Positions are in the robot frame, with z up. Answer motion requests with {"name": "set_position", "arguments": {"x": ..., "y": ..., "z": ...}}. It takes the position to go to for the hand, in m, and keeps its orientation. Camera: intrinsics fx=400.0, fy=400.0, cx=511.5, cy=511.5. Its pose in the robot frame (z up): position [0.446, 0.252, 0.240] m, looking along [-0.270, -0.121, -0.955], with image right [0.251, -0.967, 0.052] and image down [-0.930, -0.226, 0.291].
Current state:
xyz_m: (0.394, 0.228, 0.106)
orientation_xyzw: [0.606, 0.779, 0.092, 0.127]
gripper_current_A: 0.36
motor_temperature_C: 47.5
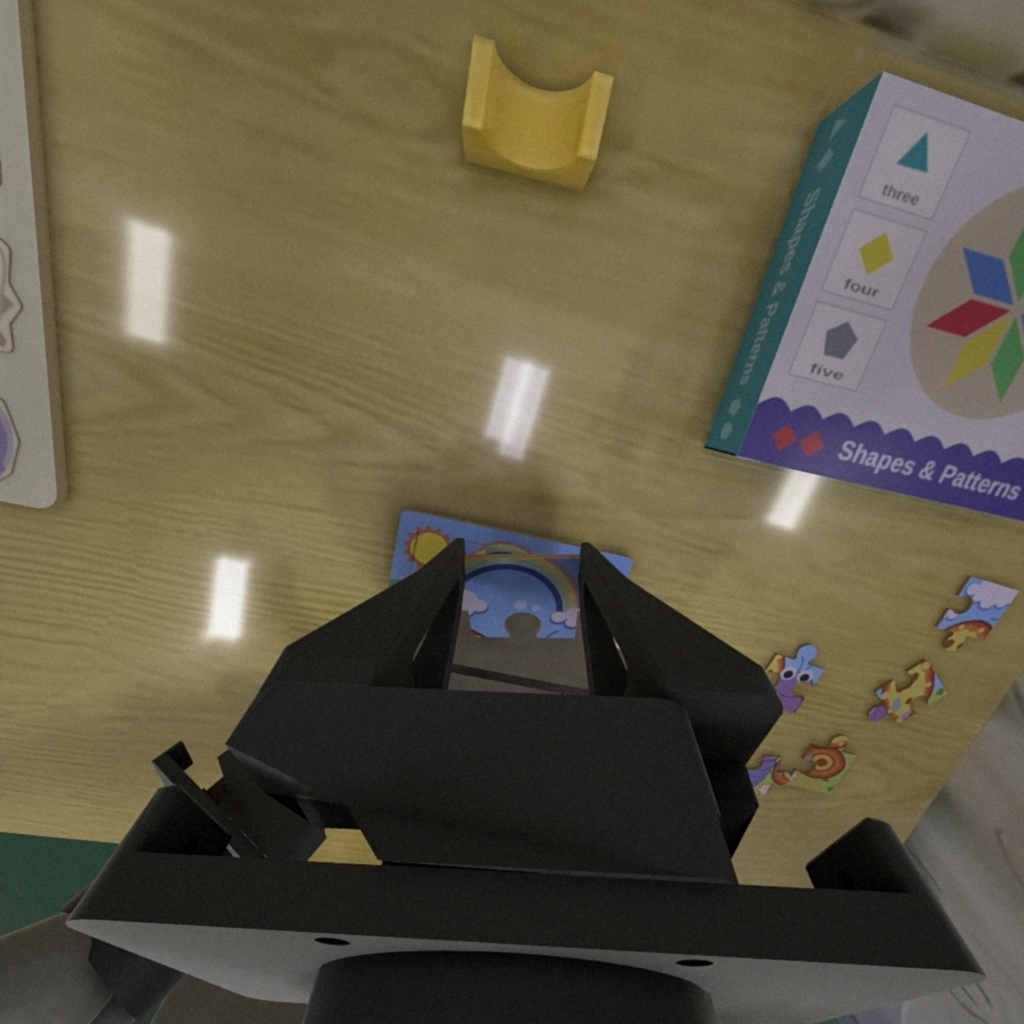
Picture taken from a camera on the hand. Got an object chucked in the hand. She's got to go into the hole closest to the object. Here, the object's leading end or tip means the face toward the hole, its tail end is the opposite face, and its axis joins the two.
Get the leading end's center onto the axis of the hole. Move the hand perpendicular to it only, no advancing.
{"name": "set_position", "arguments": {"x": 0.393, "y": 0.223, "z": 0.109}}
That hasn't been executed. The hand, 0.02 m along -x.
{"name": "set_position", "arguments": {"x": 0.374, "y": 0.228, "z": 0.106}}
